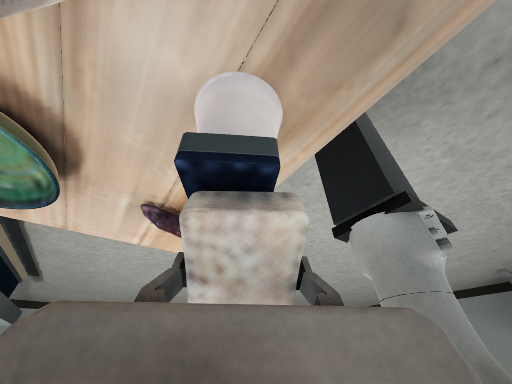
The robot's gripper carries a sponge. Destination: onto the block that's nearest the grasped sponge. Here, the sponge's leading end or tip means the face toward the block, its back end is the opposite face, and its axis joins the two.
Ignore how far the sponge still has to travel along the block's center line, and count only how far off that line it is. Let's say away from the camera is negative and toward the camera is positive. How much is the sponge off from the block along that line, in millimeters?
-9.8 mm
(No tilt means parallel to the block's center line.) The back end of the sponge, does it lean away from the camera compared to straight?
No
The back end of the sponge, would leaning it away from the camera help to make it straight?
Yes
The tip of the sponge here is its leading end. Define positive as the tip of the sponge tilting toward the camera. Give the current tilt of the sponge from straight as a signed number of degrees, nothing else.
-27
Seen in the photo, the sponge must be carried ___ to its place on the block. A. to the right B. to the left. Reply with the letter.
B
